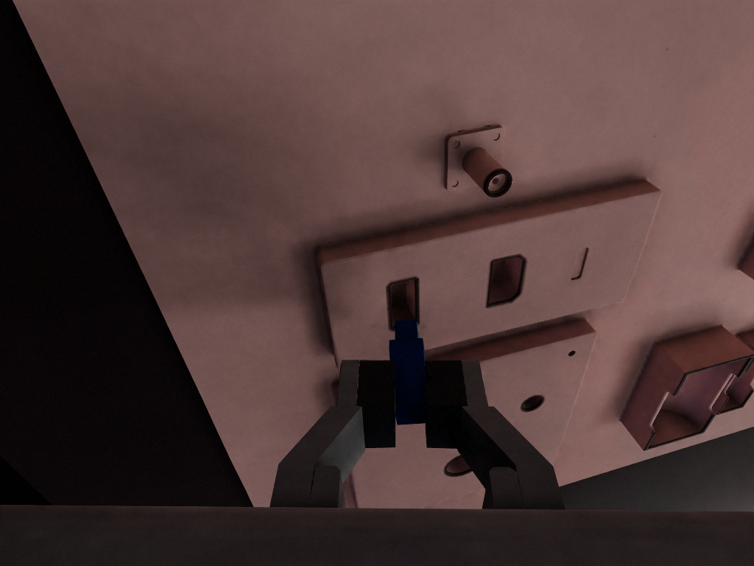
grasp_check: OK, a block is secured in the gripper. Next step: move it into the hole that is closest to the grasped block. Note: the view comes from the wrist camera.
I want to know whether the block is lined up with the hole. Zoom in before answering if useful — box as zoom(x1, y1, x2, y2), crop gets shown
zoom(260, 210, 490, 440)
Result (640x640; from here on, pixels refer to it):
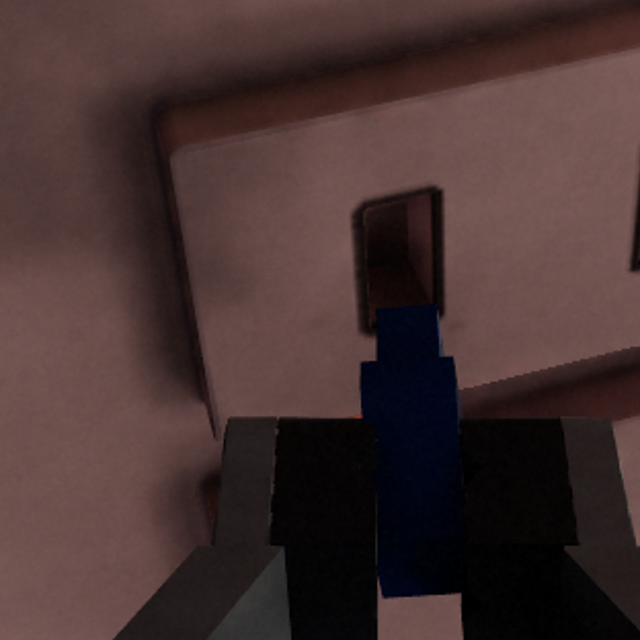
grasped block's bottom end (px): (416, 363)
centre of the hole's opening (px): (401, 264)
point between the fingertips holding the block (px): (416, 449)
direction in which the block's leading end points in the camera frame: [0.02, -0.66, 0.75]
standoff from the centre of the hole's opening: 19 mm
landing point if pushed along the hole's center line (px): (367, 252)

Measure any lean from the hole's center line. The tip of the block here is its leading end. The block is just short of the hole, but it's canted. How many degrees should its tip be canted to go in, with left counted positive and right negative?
+16°

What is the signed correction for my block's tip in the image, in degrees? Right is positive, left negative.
-16°

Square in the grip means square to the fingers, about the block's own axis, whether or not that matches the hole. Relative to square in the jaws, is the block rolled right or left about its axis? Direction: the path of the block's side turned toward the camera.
left

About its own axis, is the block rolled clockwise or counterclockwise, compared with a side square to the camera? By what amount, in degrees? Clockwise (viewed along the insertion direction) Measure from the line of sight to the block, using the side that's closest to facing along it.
counterclockwise, 6°

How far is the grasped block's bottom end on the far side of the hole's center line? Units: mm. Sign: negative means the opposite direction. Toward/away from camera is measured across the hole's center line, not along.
-4

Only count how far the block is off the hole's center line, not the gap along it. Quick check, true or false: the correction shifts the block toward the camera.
False
